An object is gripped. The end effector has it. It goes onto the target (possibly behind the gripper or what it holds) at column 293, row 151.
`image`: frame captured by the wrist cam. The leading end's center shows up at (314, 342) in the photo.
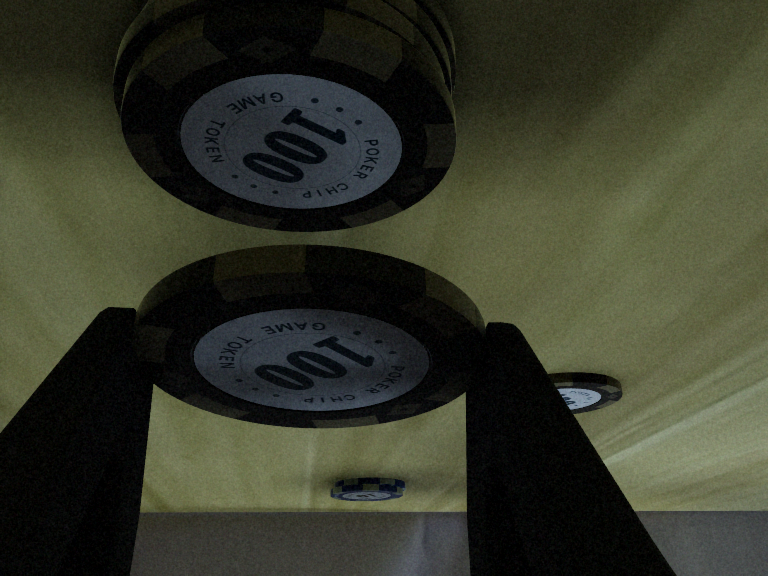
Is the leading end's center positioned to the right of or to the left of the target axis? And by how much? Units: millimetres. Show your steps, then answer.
Leading end at (314, 342), target at (293, 151)
Gap along the axis ≈ 22.5 mm
Pushed straight on, it lands at (319, 182)
Its miss has a component of 27.1 px to the right
Scale that way ≈ 7.9 px/mm
Offset = 27.1 / 7.9 = 3.4 mm
=> Right, 3.4 mm
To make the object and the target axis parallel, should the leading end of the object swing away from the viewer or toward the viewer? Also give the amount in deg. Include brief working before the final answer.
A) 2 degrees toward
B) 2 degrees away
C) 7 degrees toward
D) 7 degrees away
Leading end at (314, 342)
10 mm back along its center line: (310, 423)
If it were straight, that would be at (311, 426)
The difference has a component of 2.6 px toward the viewer
At about 2.24 px/mm, that's 2.6 / 2.24 = 1.2 mm
Its tail end leans asin(1.2 / 10) = 7° that way, so its leading end points away from the viewer
=> C
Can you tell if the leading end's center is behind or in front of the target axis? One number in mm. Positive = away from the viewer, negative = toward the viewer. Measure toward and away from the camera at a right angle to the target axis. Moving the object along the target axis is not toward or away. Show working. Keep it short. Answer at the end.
Leading end at (314, 342), target at (293, 151)
Gap along the axis ≈ 22.5 mm
Pushed straight on, it lands at (319, 182)
Its miss has a component of 29.0 px away from the viewer
Scale that way ≈ 4.57 px/mm
Offset = 29.0 / 4.57 = 6.3 mm
=> 6.3
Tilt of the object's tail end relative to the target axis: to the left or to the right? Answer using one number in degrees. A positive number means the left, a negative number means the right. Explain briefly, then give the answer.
Leading end at (314, 342)
10 mm back along its center line: (310, 423)
If it were straight, that would be at (311, 426)
The difference has a component of 1.5 px to the left
At about 9.04 px/mm, that's 1.5 / 9.04 = 0.2 mm
Its tail end leans asin(0.2 / 10) = 1° that way, so its leading end points to the right
=> 1
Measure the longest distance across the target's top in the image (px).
338 px
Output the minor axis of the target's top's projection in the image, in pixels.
203 px
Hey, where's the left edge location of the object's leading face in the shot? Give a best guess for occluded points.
(138, 334)
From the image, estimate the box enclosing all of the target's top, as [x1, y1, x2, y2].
[121, 25, 457, 233]
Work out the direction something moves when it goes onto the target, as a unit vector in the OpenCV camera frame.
[-0.02, -0.90, 0.43]
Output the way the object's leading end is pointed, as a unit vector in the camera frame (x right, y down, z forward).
[-0.01, -0.85, 0.53]
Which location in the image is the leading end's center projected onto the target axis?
(284, 320)
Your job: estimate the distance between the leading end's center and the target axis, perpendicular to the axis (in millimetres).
7.2 mm
